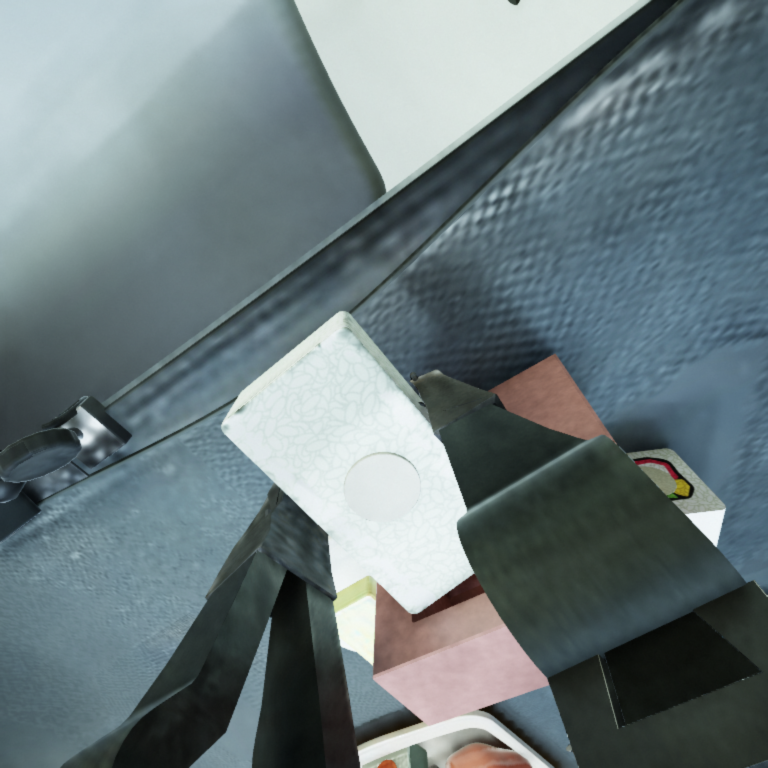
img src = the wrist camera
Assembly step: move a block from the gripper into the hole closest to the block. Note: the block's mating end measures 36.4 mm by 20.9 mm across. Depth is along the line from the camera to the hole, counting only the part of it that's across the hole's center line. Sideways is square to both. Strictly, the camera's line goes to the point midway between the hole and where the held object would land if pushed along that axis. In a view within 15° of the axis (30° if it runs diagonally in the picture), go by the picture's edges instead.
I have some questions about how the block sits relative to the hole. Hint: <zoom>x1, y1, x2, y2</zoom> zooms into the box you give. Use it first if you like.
<zoom>230, 220, 690, 680</zoom>
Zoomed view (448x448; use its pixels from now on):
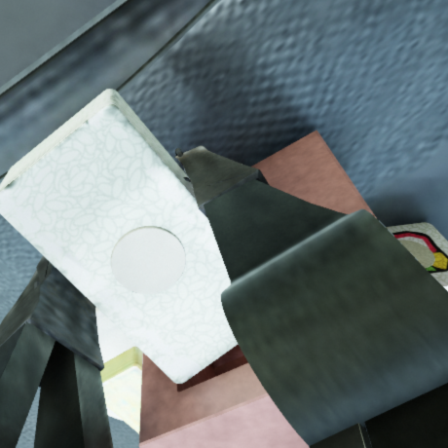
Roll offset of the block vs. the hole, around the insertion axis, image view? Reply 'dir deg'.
ccw 11
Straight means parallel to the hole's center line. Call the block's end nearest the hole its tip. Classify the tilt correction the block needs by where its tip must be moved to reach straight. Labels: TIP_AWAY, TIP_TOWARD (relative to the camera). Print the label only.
TIP_AWAY
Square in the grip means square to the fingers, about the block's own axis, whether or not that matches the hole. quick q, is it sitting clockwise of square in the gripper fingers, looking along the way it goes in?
no
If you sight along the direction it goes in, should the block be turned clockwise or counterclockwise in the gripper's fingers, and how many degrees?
Clockwise, 7 degrees
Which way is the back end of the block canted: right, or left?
It's canted left.
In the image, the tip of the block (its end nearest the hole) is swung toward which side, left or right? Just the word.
right
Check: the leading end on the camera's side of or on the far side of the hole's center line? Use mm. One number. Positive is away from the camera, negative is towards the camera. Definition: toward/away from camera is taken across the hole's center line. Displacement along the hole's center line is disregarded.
2.1
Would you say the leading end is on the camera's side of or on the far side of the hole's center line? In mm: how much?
Far side, 2.1 mm
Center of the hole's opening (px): (232, 332)
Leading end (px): (223, 323)
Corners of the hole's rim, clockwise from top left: (175, 326), (284, 275), (305, 338), (177, 392)
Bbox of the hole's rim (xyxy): [175, 275, 305, 392]
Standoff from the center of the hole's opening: 2.4 mm
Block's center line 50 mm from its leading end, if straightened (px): (116, 201)
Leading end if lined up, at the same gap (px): (228, 327)
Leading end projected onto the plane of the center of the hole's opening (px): (228, 328)
